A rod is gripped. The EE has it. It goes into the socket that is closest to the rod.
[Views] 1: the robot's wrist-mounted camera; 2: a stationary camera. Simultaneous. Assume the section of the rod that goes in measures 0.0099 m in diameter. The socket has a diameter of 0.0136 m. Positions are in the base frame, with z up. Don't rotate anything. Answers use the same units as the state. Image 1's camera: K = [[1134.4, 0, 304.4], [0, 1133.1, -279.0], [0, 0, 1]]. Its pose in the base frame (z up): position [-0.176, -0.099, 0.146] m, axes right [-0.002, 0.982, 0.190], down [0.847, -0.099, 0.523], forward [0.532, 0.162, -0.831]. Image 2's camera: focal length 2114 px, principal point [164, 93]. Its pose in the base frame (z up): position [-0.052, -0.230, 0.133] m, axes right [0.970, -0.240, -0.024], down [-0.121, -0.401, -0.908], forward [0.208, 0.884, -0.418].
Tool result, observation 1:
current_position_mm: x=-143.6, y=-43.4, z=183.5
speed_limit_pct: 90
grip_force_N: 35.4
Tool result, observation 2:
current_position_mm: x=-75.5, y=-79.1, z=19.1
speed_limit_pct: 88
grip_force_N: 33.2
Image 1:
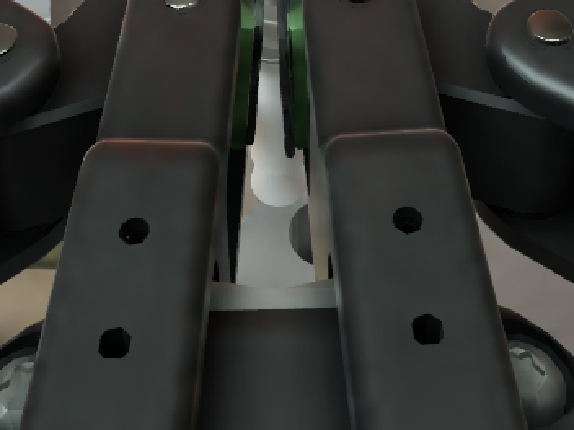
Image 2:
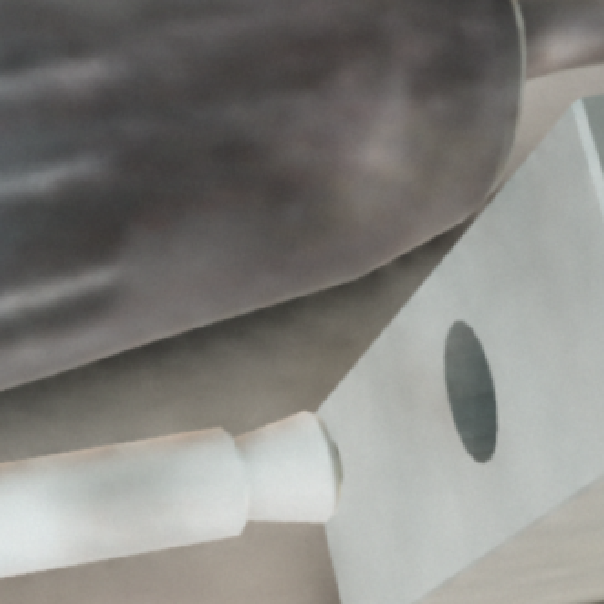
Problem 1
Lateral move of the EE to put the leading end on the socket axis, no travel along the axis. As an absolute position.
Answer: x=-75.5, y=-70.5, z=18.4
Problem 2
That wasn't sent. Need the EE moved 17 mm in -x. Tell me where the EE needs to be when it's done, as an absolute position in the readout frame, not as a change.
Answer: x=-92.5, y=-79.1, z=19.1
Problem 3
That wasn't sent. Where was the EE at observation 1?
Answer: x=-143.6, y=-43.4, z=183.5
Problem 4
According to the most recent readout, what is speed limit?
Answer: 88%
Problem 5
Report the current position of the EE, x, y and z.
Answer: x=-75.5, y=-79.1, z=19.1
